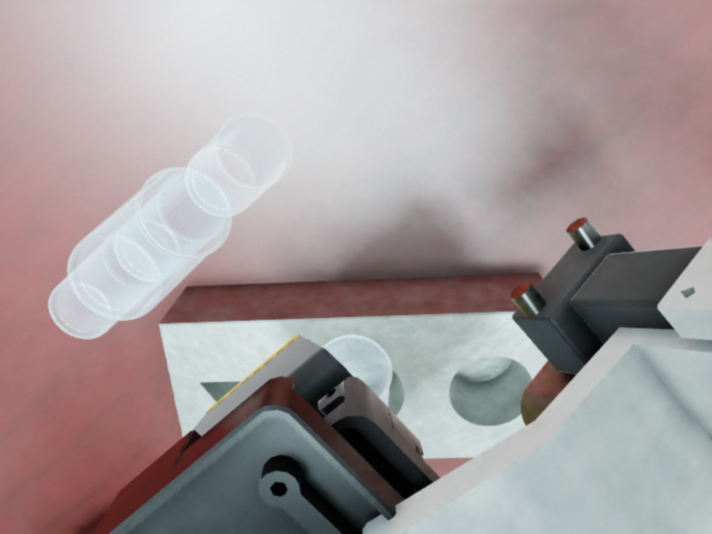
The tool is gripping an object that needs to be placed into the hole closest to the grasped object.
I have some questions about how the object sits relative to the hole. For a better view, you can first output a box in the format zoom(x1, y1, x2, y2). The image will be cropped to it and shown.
zoom(220, 260, 460, 500)
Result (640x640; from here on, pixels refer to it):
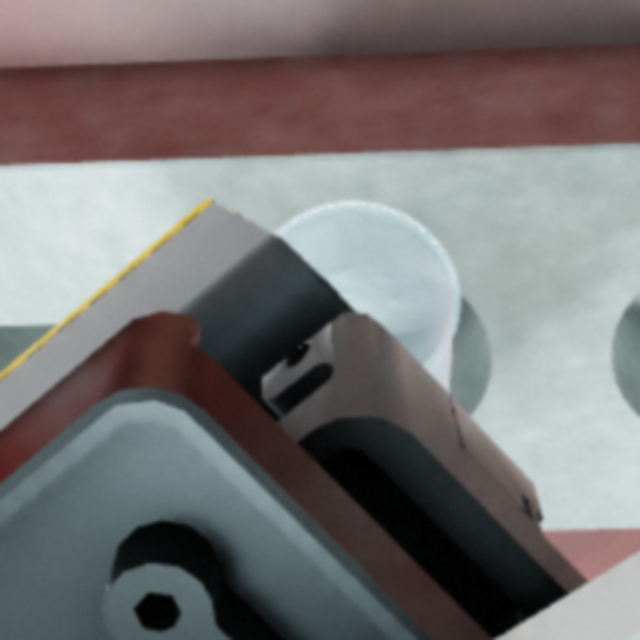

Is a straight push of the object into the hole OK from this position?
Not yet. Swing the object's tail end 8 degrees away from the camera, pivoting on its leading end. Shift the object 4.8 mm right and 14.3 mm away from the camera. Then push it straight in.

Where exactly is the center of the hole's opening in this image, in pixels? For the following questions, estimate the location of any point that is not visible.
(381, 361)

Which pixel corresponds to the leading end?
(353, 300)

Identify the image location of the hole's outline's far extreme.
(375, 452)

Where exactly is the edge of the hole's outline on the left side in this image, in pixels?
(270, 355)

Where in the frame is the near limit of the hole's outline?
(387, 266)

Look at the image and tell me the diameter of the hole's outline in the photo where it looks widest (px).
221

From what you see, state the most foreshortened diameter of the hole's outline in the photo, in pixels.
185

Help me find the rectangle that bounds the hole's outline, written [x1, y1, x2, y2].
[271, 266, 491, 451]

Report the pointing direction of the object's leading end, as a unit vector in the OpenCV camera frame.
[0.03, -0.24, 0.97]

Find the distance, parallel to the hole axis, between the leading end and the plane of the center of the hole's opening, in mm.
5.1 mm

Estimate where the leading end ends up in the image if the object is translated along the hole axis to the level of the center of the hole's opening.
(354, 281)
